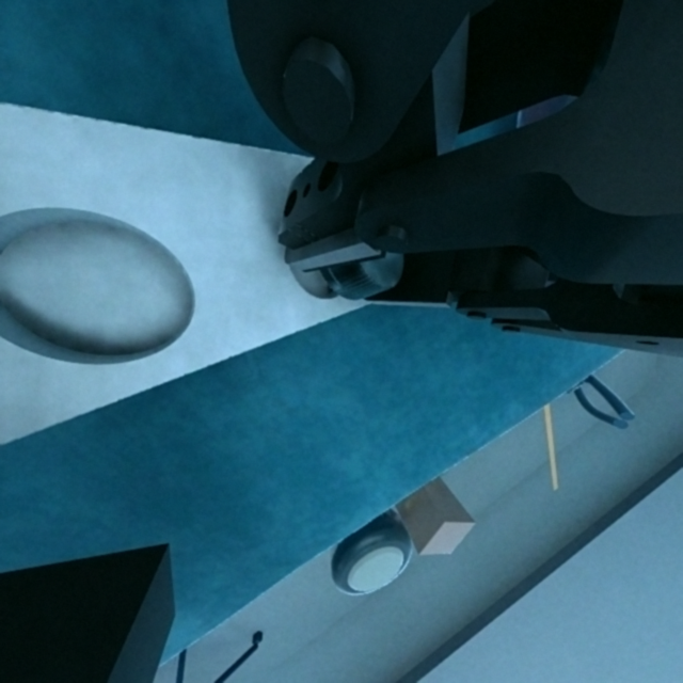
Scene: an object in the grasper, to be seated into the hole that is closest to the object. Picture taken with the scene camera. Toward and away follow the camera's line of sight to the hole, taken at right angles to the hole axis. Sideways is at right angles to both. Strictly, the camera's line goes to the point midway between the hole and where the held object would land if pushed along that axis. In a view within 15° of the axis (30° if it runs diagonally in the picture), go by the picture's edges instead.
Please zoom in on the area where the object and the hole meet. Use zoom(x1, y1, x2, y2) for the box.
zoom(240, 170, 400, 330)
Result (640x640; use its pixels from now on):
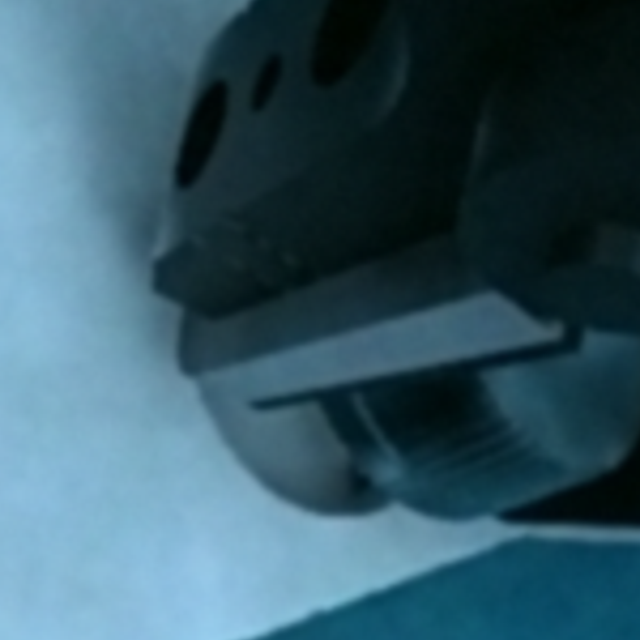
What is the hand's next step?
Tilt the object's tail end 11 degrees down in the image and 9 degrees towards the camera, pivoting on its leading end. Move the object 2.9 mm up in the image and 4.8 mm towards the camera. Then push it straight in.
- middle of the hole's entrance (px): [341, 348]
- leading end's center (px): [426, 360]
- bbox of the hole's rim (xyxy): [185, 157, 462, 517]
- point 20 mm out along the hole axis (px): [490, 306]
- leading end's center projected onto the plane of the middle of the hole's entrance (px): [385, 369]
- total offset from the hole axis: 5.6 mm
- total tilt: 14 degrees
